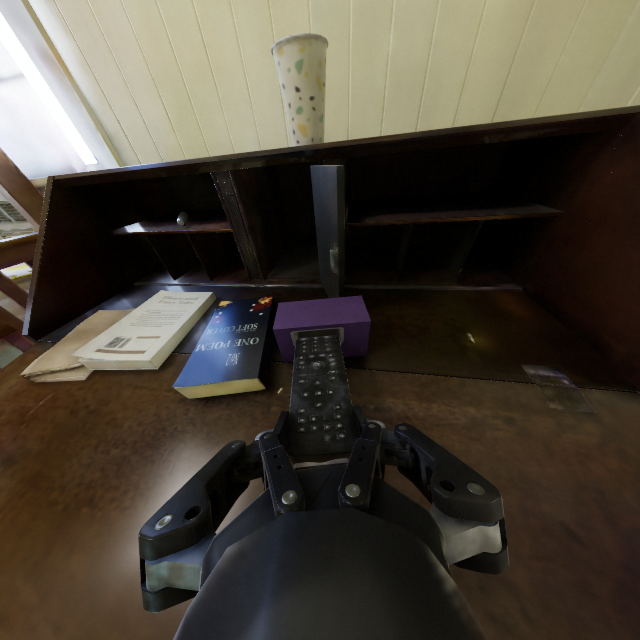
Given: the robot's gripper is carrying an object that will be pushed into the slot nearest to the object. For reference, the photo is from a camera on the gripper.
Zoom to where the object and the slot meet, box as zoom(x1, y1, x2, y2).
zoom(170, 300, 390, 520)
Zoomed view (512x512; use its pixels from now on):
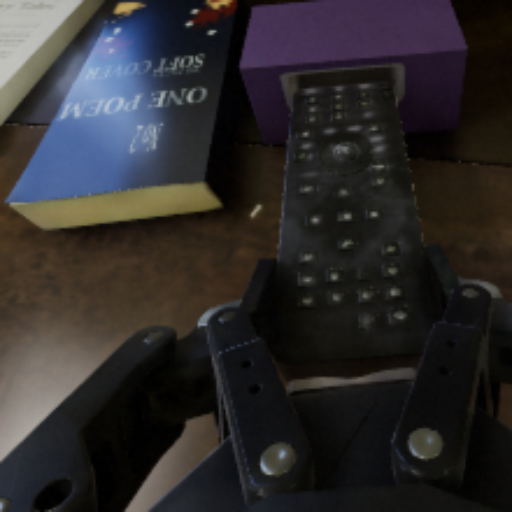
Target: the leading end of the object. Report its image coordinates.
(344, 98)
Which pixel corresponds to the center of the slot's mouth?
(343, 88)
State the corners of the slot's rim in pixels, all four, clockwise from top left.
(287, 75), (396, 65), (397, 100), (295, 109)
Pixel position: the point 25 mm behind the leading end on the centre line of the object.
(345, 130)
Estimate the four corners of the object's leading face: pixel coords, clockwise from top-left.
(295, 88), (389, 80), (390, 108), (301, 115)
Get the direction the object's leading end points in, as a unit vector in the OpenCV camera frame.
[-0.04, -0.59, 0.80]
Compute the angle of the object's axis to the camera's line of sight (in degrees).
43°
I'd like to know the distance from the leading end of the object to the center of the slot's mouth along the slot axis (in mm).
6 mm
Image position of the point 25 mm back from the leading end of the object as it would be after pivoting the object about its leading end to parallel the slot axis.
(345, 132)
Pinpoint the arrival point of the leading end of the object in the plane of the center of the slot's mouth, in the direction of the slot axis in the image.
(343, 91)
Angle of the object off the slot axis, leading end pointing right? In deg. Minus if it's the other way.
0
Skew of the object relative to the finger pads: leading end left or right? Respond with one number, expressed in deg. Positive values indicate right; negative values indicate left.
+1
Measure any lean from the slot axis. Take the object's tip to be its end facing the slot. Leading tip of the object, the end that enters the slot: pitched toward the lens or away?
Away
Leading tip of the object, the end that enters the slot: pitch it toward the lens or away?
Toward the lens
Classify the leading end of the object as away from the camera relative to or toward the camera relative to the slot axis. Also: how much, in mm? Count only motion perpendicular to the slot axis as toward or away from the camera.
Away, 3 mm
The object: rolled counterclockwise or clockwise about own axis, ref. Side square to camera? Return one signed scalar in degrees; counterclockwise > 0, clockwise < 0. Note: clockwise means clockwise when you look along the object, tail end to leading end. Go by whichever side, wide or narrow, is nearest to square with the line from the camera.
+2
